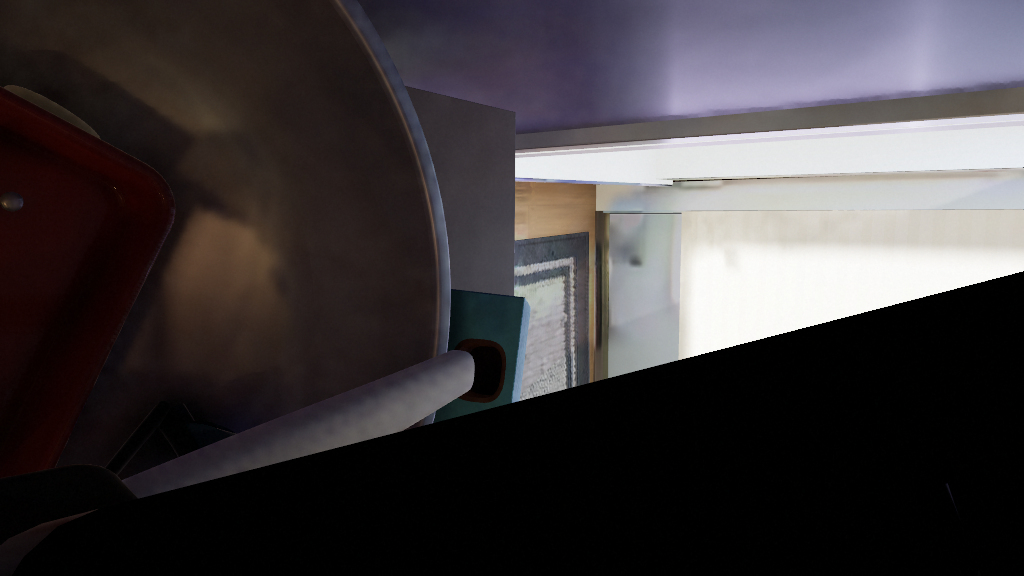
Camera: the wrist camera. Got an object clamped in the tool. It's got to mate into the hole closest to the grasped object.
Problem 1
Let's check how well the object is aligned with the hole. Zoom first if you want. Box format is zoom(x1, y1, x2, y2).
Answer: zoom(390, 330, 520, 460)
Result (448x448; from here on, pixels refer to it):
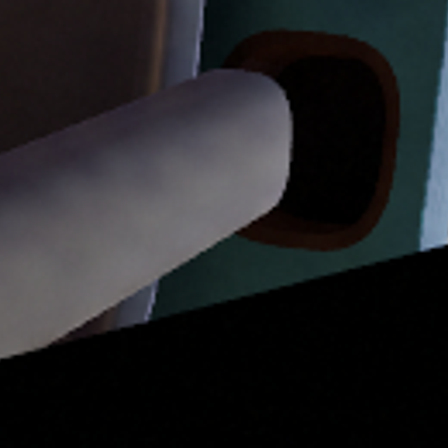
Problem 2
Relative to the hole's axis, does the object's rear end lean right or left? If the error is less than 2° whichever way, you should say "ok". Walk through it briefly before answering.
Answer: Leading end at (242, 138)
20 mm back along its center line: (121, 194)
If it were straight, that would be at (190, 138)
The difference has a component of 70.7 px left
At about 14.55 px/mm, that's 70.7 / 14.55 = 4.9 mm
Its rear end leans asin(4.9 / 20) = 14° that way, so its leading end points right
=> left
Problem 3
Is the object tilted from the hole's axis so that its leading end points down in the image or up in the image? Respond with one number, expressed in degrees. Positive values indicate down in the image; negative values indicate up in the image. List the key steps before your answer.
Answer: Leading end at (242, 138)
20 mm back along its center line: (121, 194)
If it were straight, that would be at (190, 138)
The difference has a component of 57.0 px down in the image
At about 14.96 px/mm, that's 57.0 / 14.96 = 3.8 mm
Its rear end leans asin(3.8 / 20) = 11° that way, so its leading end points up in the image
=> -11
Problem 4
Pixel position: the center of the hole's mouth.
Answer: (302, 139)
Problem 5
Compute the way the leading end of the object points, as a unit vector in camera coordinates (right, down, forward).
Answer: [0.33, -0.06, 0.94]
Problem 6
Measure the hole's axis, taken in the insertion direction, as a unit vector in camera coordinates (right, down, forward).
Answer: [0.09, 0.14, 0.99]
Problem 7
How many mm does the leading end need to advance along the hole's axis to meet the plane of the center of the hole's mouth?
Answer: Hard to tell from nearly end-on: about 26 to 46 mm. A look from the side would settle it.
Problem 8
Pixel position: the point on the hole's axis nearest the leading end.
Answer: (243, 137)
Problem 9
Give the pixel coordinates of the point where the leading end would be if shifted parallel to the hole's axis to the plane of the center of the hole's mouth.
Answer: (302, 140)
